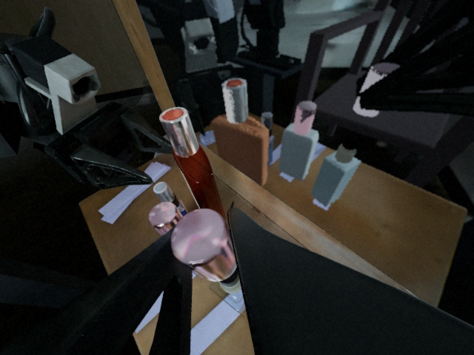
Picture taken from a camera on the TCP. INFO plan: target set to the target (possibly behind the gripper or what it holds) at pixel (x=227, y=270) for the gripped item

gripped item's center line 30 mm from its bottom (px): x=198, y=233
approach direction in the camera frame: [0.09, 0.64, 0.77]

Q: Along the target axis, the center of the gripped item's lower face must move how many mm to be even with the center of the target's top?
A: Can't tell exactly when looking along the axis: about 20 to 32 mm. A side view would settle it.
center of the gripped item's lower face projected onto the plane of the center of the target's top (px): x=225, y=270

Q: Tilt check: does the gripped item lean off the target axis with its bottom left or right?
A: right

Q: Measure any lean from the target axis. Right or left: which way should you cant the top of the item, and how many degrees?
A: Right, 2 degrees
